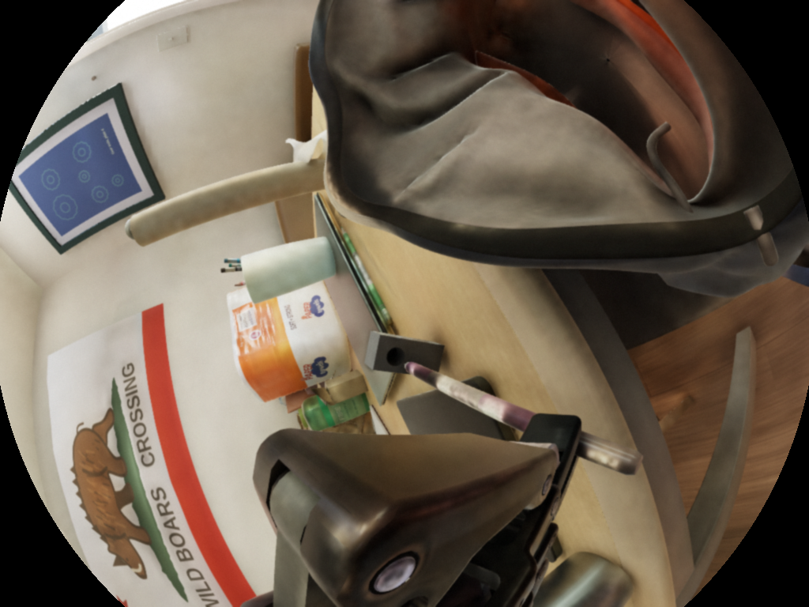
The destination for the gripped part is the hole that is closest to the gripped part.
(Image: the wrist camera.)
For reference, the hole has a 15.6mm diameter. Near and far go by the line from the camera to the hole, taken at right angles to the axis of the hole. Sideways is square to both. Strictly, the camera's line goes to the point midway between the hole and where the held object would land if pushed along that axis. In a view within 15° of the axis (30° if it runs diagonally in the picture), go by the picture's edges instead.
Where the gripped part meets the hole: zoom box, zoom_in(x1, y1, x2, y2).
zoom_in(350, 320, 450, 420)
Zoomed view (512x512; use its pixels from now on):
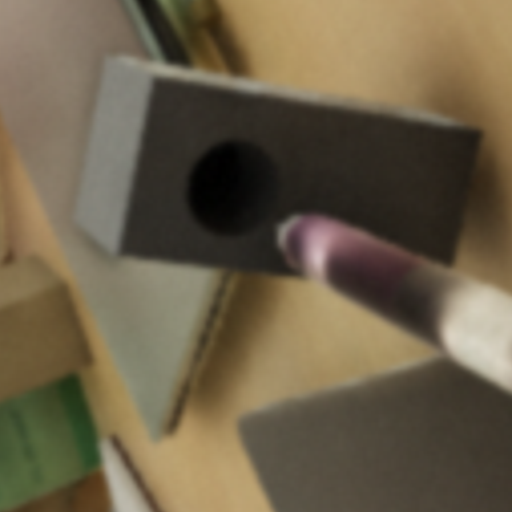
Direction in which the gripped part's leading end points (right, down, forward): [-0.43, -0.03, 0.90]

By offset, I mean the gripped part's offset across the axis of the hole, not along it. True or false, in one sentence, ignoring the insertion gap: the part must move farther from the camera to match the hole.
False, it must not move farther from the camera.
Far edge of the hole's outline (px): (272, 211)
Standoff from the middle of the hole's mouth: 0.2 mm

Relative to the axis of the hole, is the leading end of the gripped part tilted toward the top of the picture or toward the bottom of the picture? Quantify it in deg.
Down, 1°
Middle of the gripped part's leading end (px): (278, 226)
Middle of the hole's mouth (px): (233, 189)
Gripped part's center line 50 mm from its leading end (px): (441, 308)
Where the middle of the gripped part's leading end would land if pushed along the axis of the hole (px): (278, 226)
